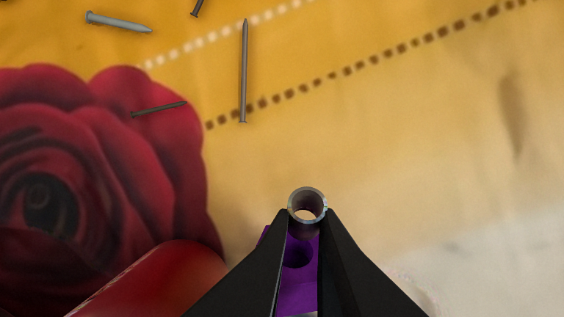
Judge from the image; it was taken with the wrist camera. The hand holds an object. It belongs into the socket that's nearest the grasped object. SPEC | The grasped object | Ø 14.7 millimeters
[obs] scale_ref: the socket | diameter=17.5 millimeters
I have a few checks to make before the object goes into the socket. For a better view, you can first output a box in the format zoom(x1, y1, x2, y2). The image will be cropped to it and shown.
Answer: zoom(240, 150, 370, 280)
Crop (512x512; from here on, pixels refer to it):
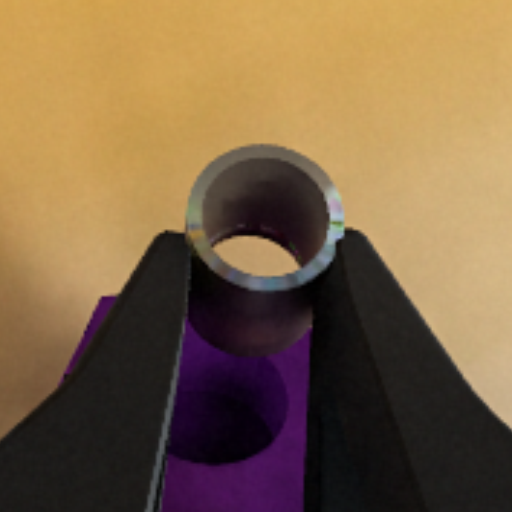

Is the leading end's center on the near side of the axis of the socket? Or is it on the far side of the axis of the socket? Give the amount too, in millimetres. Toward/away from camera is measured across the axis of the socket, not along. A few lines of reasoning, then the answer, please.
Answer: Leading end at [249, 289], socket at [209, 396]
Gap along the axis ≈ 16.0 mm
Pushed straight in, it lands at [235, 382]
Its miss has a component of 17.6 px to the far side
Scale that way ≈ 7.33 px/mm
Offset = 17.6 / 7.33 = 2.4 mm
So: 2.4 mm to the far side

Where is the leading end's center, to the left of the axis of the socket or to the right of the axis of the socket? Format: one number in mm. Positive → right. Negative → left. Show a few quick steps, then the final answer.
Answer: Leading end at [249, 289], socket at [209, 396]
Gap along the axis ≈ 16.0 mm
Pushed straight in, it lands at [235, 382]
Its miss has a component of 24.2 px right
Scale that way ≈ 8.98 px/mm
Offset = 24.2 / 8.98 = 2.7 mm
So: 2.7

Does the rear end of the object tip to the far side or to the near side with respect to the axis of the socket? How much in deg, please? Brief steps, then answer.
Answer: If it were straight, the object would be seen about 41° from end-on
It's seen about 20° from end-on
Its rear end leans 41 - 20 = 21° to the near side, so its leading end points to the far side
So: 21° to the near side

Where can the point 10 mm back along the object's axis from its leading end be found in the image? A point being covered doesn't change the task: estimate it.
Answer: [256, 254]

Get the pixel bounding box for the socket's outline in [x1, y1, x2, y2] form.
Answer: [130, 333, 288, 465]

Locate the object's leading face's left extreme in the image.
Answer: [179, 278]

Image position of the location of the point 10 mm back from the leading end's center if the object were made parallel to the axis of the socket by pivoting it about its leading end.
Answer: [258, 224]

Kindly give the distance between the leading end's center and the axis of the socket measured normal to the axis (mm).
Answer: 3.6
